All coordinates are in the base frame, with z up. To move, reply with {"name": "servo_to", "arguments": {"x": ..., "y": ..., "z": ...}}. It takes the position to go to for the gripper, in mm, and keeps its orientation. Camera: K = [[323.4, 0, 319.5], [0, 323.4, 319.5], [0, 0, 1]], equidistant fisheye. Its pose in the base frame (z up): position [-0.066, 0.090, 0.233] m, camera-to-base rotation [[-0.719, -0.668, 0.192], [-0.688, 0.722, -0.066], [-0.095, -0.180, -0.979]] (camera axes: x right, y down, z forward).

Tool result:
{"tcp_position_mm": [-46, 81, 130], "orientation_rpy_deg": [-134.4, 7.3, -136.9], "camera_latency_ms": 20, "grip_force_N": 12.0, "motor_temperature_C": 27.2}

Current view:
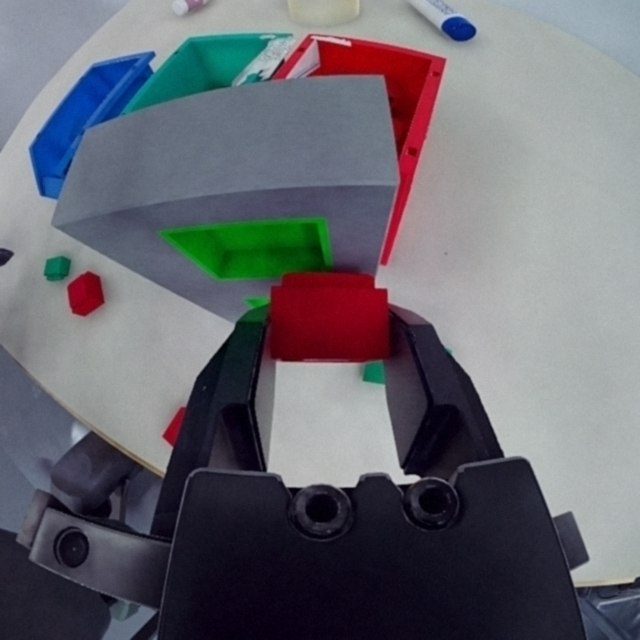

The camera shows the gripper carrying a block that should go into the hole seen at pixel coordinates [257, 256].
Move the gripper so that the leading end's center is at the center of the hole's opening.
{"name": "servo_to", "arguments": {"x": -30, "y": 90, "z": 146}}
